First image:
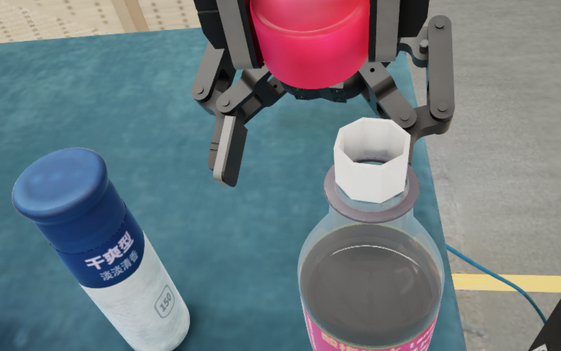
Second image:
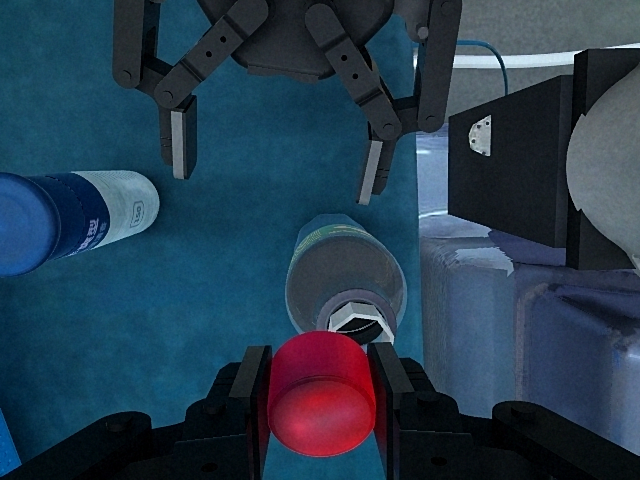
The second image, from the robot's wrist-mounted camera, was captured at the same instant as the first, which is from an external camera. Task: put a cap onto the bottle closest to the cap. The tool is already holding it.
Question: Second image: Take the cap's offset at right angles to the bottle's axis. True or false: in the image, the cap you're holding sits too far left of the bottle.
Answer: True
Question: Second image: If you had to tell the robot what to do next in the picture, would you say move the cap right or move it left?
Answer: I'd say move it right.
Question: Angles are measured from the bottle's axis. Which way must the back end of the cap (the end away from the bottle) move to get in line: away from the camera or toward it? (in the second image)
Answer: Toward it
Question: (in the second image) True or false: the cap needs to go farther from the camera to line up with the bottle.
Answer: True
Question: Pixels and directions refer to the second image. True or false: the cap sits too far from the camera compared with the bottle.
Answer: False
